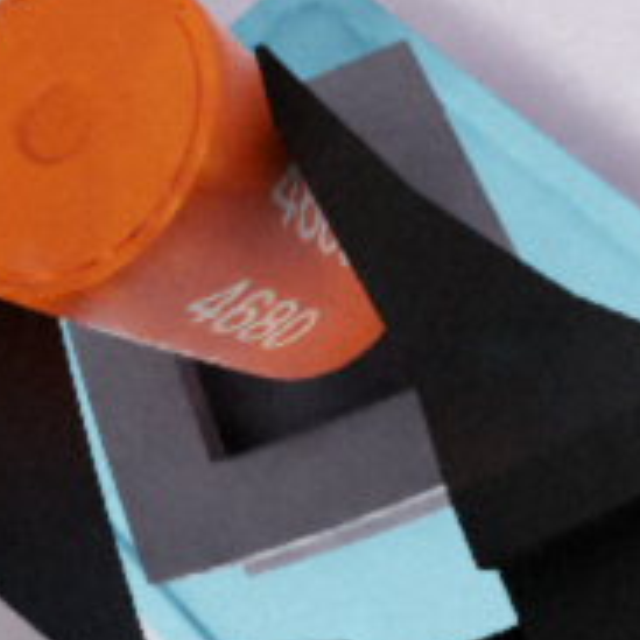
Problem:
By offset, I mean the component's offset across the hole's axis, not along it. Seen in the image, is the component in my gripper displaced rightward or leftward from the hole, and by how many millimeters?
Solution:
Rightward, 2.3 mm
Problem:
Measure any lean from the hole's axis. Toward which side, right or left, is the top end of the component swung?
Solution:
left
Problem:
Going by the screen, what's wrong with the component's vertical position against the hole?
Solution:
It's high
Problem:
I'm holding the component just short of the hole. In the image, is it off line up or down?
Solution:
up
